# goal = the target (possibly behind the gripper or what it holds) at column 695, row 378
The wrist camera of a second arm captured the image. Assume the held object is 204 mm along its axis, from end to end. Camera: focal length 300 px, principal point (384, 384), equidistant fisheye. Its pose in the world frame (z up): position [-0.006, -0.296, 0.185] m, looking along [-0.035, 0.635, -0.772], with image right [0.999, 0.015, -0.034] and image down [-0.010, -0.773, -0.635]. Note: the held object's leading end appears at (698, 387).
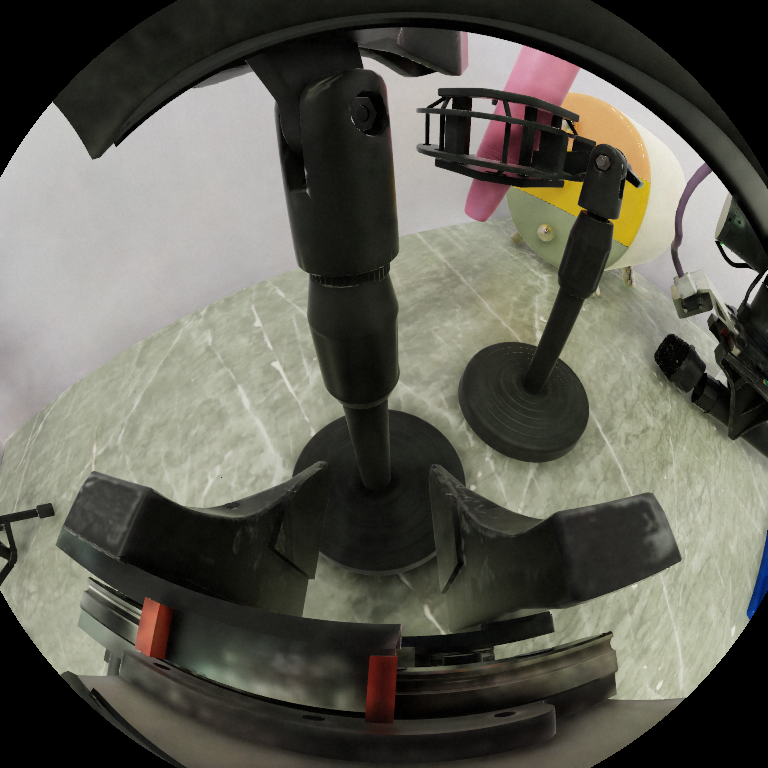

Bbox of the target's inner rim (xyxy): [685, 364, 705, 392]
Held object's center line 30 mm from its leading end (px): (717, 400)
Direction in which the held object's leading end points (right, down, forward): [-0.72, -0.45, 0.53]
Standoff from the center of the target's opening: 9.9 mm
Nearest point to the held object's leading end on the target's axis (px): (701, 384)
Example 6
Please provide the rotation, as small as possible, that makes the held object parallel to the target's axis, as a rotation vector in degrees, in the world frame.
[6, 5, -12]
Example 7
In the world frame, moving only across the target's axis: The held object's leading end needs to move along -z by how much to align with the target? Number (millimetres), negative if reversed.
-3.5
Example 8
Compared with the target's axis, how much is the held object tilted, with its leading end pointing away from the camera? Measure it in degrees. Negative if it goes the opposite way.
-8
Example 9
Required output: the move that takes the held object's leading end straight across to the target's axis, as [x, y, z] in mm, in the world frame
[2.2, 1.4, 3.5]
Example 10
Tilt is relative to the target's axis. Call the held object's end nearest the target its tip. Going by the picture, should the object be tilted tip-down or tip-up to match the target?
tip-up
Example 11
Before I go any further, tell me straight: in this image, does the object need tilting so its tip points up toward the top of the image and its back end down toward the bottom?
Yes
